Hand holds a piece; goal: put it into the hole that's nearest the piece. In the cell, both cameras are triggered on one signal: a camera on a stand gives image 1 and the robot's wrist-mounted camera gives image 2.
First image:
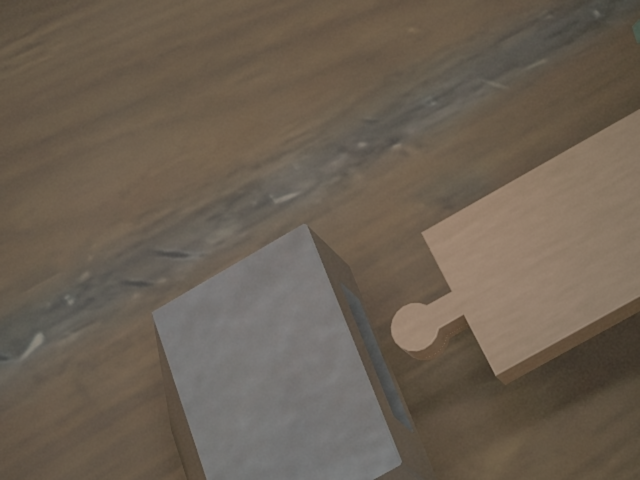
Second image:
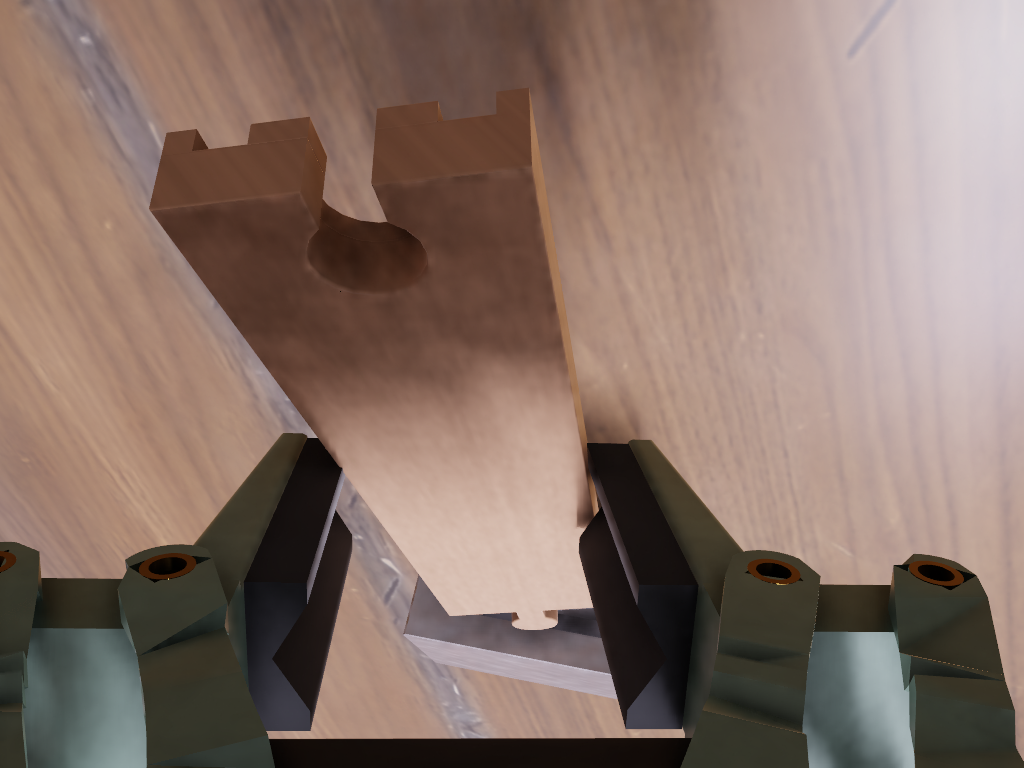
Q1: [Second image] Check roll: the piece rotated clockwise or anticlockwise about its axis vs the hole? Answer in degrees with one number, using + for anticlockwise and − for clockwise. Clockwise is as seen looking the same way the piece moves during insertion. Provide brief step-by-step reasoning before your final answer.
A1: Across its leading end, its midline runs from [521, 610] to [551, 608]
Matched to the hole, that would run from [522, 606] to [551, 611]
So it's rolled about 13° anticlockwise
Final answer: 13
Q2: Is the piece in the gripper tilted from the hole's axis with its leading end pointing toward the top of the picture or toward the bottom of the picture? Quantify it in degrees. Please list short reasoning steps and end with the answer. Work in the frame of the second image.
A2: Leading end at [536, 609]
50 mm back along its center line: [508, 542]
If it were straight, that would be at [512, 555]
The difference has a component of 13.2 px toward the top of the picture
At about 4.67 px/mm, that's 13.2 / 4.67 = 2.8 mm
Its tail end leans asin(2.8 / 50) = 3° that way, so its leading end points toward the bottom of the picture
Final answer: Down, 3°
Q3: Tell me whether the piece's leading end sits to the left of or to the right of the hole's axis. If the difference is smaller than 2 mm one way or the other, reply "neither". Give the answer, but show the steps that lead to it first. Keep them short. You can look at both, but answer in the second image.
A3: Leading end at [536, 609], hole at [534, 602]
Gap along the axis ≈ 7.0 mm
Pushed straight in, it lands at [539, 615]
Its miss has a component of 5.1 px to the right
Scale that way ≈ 3.77 px/mm
Offset = 5.1 / 3.77 = 1.4 mm
Final answer: neither
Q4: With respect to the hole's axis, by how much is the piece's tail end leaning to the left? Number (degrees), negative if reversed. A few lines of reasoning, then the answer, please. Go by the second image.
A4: Leading end at [536, 609]
50 mm back along its center line: [508, 542]
If it were straight, that would be at [512, 555]
The difference has a component of 3.9 px to the left
At about 4.75 px/mm, that's 3.9 / 4.75 = 0.8 mm
Its tail end leans asin(0.8 / 50) = 1° that way, so its leading end points to the right
Final answer: 1
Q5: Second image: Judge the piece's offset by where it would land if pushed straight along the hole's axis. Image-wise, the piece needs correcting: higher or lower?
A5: Higher
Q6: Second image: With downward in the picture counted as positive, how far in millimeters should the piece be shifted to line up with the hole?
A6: -3.4 mm
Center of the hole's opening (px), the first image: [375, 355]
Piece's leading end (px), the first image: [399, 343]
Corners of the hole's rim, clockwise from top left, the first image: [338, 279], [359, 299], [414, 434], [393, 416]
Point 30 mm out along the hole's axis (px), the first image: [486, 293]
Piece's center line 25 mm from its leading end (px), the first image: [493, 291]
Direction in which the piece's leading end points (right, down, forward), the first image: [-0.86, 0.49, 0.14]
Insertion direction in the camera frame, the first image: [-0.85, 0.49, 0.20]
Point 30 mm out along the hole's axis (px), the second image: [521, 573]
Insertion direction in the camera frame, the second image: [0.13, 0.44, 0.89]
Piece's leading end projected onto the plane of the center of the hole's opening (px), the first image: [373, 358]
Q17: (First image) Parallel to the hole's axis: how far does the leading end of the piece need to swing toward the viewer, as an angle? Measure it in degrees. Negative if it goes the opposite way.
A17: -3
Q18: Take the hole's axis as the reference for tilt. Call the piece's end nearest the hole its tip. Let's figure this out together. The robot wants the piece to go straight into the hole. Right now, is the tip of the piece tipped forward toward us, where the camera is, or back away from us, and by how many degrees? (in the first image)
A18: Forward toward us, 3 degrees.
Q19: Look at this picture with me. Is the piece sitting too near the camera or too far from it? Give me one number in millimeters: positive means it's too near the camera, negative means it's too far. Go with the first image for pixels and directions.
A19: +3.6 mm
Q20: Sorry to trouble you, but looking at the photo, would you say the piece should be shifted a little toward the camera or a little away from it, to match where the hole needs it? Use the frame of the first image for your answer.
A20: away
